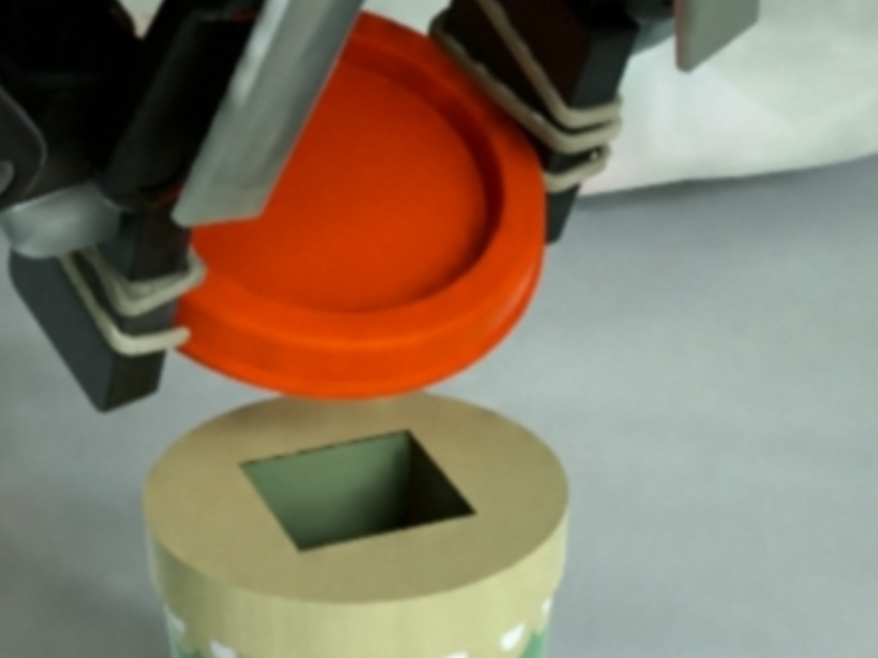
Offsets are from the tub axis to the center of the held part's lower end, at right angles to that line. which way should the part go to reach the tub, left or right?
right

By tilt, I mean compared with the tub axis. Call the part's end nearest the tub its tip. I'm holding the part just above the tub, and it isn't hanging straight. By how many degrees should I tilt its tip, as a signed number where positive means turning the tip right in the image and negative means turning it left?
12°

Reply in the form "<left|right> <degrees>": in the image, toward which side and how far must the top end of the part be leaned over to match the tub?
left 12

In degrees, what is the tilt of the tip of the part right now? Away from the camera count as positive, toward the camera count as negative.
+24°

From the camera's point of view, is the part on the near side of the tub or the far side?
The far side.

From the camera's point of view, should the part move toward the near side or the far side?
Toward the near side.
